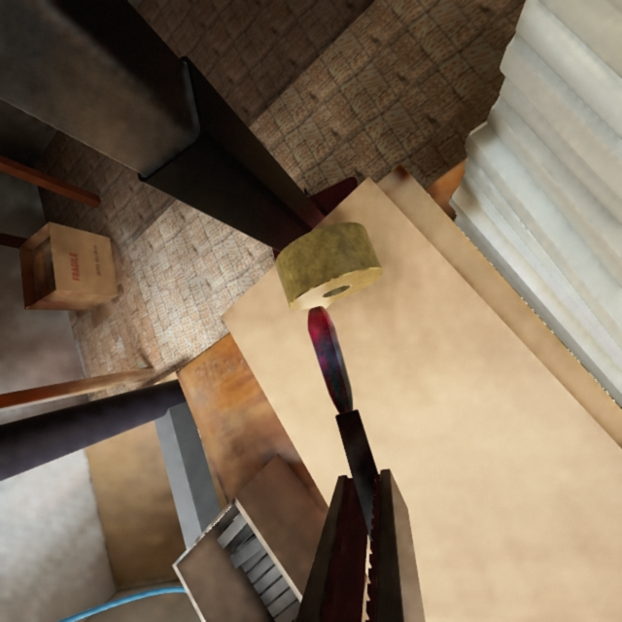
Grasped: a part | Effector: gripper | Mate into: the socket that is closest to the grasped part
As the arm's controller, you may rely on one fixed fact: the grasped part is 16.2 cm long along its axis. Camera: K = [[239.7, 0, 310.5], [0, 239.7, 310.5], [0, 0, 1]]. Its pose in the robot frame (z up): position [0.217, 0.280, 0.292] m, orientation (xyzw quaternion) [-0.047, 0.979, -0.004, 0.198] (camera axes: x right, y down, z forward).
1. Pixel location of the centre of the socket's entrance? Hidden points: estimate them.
[336, 291]
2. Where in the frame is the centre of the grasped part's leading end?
[316, 309]
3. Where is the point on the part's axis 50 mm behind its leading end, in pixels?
[340, 391]
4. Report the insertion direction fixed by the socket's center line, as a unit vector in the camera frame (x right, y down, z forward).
[-0.33, -0.93, 0.17]
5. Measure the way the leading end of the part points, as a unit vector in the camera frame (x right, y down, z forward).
[-0.26, -0.91, 0.33]
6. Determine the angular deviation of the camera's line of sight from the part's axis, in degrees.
71°
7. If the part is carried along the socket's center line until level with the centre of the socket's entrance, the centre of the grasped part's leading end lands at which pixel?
[311, 296]
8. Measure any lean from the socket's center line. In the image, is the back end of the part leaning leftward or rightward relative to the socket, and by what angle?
Leftward, 3°
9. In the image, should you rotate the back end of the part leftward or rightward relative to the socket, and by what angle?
Rightward, 3°
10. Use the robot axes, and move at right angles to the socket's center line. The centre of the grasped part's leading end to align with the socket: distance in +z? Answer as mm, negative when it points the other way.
-16
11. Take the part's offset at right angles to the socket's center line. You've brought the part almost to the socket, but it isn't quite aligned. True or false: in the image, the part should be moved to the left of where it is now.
False
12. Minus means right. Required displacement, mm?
-16 mm
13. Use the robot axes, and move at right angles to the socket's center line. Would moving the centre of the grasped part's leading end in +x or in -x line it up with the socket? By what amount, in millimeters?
-x, 11 mm
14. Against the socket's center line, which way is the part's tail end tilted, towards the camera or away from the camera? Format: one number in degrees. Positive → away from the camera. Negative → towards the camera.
-10
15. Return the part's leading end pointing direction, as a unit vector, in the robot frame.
[0.45, -0.87, -0.18]
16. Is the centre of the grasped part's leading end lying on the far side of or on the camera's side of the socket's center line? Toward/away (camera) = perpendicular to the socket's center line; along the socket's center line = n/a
Camera's side
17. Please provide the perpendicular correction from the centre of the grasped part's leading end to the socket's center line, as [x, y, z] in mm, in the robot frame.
[-10.8, -5.5, -16.1]
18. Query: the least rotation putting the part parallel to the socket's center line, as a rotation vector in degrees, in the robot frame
[-9, -5, 0]
